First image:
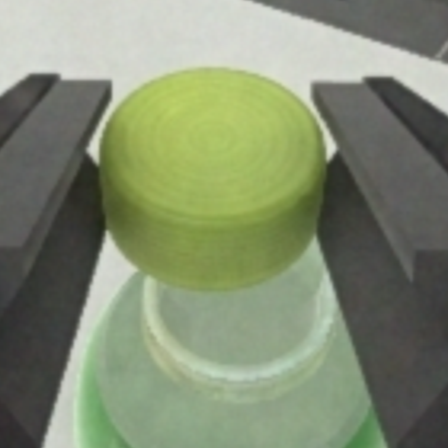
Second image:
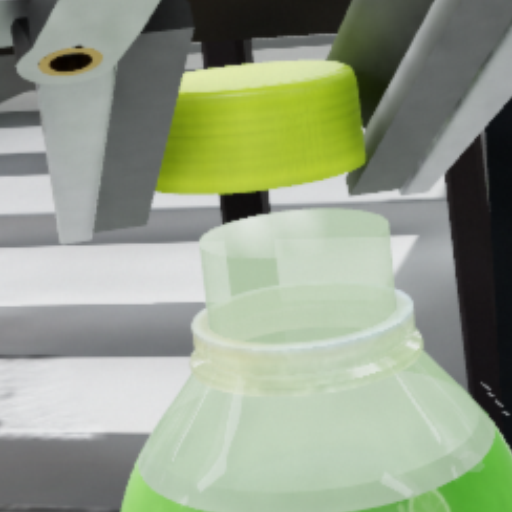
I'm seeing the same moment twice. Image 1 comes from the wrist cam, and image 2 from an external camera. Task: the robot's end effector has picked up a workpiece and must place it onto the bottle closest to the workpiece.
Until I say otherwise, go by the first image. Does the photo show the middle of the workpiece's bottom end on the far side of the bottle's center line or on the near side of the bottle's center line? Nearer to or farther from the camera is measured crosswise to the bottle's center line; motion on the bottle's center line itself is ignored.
far side
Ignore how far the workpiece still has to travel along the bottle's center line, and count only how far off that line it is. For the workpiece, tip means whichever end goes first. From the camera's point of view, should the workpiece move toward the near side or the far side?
Toward the near side.
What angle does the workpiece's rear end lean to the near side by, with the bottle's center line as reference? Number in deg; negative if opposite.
-2
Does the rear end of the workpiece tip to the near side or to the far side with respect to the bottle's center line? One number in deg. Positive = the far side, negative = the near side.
2
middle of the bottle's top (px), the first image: [240, 250]
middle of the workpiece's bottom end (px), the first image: [212, 201]
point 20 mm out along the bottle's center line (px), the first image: [244, 160]
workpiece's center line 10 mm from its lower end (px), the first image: [212, 152]
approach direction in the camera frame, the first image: [0.00, 0.66, 0.75]
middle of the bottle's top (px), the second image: [293, 232]
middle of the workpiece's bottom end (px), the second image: [253, 170]
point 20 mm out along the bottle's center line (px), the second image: [278, 85]
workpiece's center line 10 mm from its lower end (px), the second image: [245, 96]
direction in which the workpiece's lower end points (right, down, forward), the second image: [0.11, 0.99, 0.13]
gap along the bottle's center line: 8.8 mm
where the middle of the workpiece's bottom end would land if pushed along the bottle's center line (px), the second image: [260, 233]
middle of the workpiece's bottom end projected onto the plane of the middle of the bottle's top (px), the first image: [212, 238]
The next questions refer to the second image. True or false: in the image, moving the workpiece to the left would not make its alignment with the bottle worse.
False
